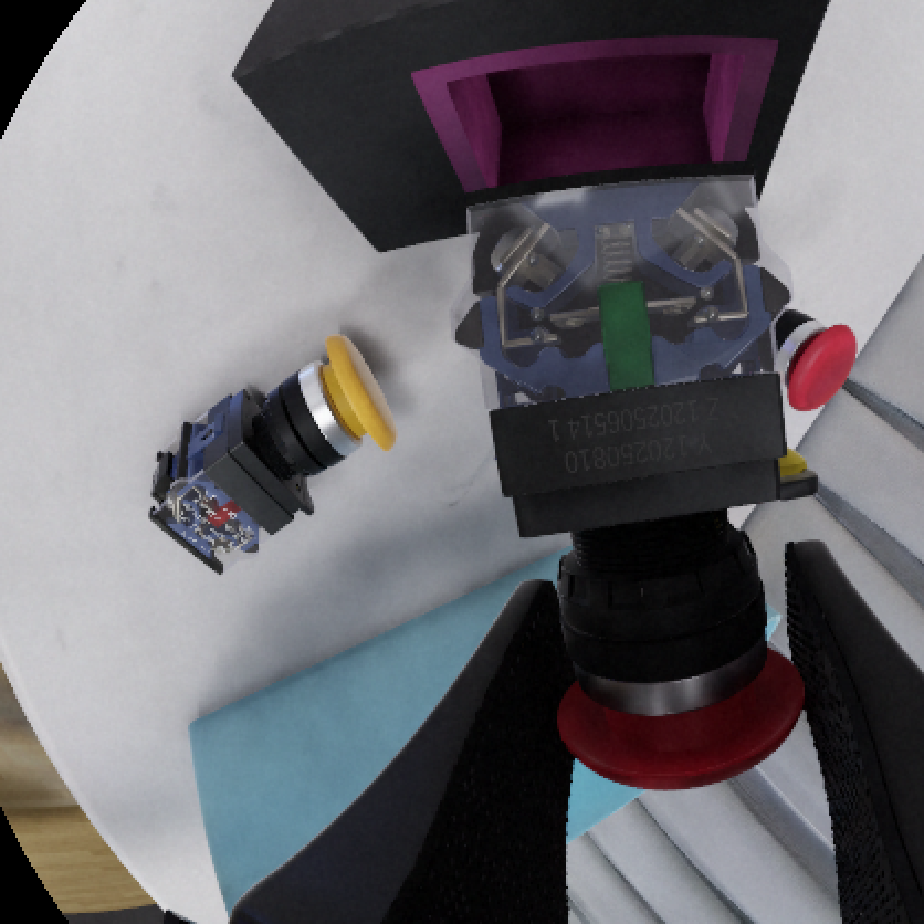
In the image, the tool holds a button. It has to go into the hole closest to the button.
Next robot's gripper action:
Swing the button's rear end 2° left and 17° towards the camera, pivoting on its leading end. Move the button 1 mm left and 1 mm away from the camera. Then push it straight in.

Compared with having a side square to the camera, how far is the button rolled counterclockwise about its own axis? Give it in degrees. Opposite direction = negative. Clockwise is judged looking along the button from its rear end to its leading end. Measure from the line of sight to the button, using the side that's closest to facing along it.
-1

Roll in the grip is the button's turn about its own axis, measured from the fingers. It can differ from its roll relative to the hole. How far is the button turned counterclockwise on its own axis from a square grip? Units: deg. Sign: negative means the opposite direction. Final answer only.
-11
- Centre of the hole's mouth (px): (599, 133)
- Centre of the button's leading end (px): (609, 209)
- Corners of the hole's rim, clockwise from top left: (444, 82), (745, 54), (716, 184), (495, 206)
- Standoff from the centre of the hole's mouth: 15 mm
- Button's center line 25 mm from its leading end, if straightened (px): (623, 385)
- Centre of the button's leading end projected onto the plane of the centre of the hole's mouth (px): (605, 130)
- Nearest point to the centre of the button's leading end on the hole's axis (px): (603, 213)
